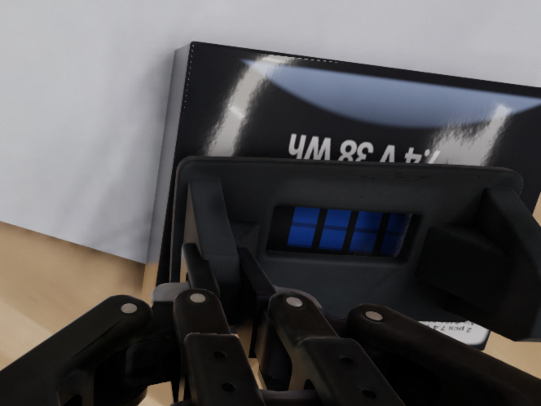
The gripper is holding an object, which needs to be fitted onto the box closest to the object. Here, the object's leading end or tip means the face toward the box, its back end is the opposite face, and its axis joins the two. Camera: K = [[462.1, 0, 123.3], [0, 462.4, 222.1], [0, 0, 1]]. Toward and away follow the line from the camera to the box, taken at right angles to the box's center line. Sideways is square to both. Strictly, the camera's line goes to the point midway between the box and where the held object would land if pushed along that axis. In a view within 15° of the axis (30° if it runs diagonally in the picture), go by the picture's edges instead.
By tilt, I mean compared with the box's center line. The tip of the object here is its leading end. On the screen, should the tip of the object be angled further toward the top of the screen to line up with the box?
No

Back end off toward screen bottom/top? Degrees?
Toward screen bottom, 8°

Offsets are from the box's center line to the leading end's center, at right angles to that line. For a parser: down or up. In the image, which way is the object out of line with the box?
down

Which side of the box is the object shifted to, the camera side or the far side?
The camera side, 13.5 mm.

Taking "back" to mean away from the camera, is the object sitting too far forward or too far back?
too far forward

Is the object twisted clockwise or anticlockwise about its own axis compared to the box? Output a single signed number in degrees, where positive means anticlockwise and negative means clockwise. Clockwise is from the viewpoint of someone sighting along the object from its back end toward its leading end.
5

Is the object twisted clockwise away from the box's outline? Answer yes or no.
No

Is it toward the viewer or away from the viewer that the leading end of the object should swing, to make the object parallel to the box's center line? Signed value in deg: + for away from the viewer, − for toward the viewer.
-2
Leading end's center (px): (329, 236)
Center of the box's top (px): (357, 215)
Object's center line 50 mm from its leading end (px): (390, 297)
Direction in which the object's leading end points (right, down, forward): [0.01, -0.37, 0.93]
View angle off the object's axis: 33°
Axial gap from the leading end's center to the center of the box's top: 11.4 mm
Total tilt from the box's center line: 8°
